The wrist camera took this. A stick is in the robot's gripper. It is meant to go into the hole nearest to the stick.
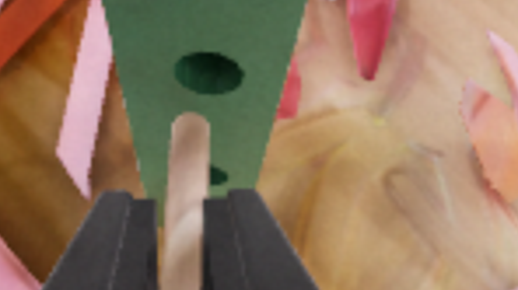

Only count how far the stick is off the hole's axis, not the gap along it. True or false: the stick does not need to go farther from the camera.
True
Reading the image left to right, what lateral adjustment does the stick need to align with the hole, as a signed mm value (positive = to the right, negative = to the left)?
+1.9 mm
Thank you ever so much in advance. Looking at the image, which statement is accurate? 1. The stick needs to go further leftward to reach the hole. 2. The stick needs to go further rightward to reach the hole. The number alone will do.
2
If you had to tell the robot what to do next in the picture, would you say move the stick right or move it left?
I'd say move it right.
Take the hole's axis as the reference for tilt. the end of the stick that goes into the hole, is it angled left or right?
left
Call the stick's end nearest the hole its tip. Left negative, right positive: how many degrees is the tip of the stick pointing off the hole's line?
-4°
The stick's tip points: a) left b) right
a
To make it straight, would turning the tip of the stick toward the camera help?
Yes
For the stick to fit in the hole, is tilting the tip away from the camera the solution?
No
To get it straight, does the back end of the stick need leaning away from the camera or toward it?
Away from the camera
